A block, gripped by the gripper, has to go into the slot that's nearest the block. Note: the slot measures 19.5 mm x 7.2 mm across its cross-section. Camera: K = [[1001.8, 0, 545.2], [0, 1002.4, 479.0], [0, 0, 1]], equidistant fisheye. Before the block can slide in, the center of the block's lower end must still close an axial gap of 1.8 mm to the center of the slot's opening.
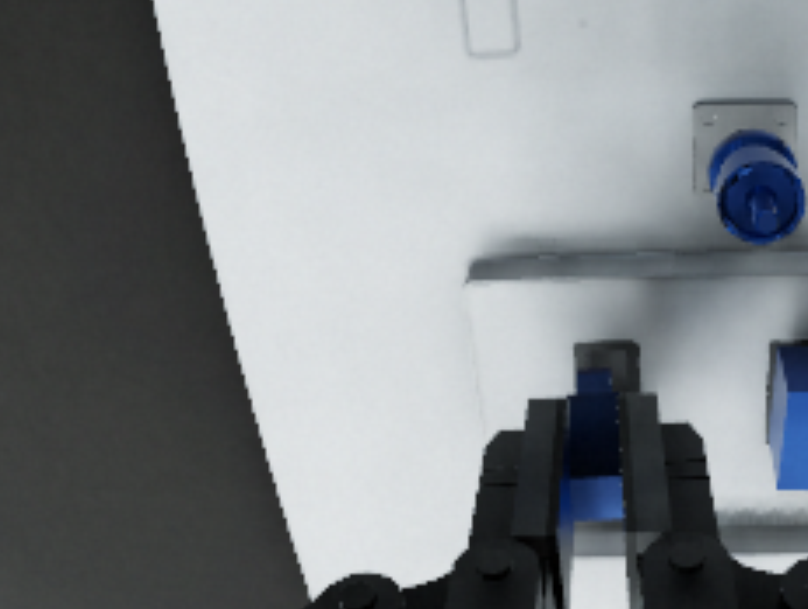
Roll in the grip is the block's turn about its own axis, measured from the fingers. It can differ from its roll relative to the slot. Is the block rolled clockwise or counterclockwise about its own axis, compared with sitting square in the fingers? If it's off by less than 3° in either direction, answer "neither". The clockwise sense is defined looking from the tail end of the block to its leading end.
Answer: neither

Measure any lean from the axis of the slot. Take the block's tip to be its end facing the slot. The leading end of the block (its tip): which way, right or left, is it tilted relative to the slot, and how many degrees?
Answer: Left, 3°

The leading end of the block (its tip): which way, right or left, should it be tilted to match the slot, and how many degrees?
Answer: Right, 3°

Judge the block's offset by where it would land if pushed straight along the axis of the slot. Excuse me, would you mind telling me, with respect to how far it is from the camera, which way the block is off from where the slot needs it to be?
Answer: Too far from the camera

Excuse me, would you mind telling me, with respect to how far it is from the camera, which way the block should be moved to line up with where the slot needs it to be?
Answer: Nearer the camera

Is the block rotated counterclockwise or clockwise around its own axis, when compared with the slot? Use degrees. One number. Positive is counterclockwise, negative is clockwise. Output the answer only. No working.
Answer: 0

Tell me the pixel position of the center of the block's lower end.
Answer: (596, 407)

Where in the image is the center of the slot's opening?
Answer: (608, 395)

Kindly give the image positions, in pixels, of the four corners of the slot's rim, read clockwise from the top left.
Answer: (586, 351), (626, 350), (629, 437), (592, 438)

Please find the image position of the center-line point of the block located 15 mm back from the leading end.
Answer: (596, 458)

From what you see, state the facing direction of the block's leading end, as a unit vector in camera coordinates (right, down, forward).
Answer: [0.04, -0.64, 0.76]

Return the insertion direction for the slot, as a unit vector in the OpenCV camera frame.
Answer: [0.08, -0.61, 0.79]

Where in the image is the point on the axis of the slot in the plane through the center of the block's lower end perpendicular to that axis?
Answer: (608, 400)

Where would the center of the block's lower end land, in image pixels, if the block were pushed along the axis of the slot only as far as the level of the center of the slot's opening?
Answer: (596, 402)
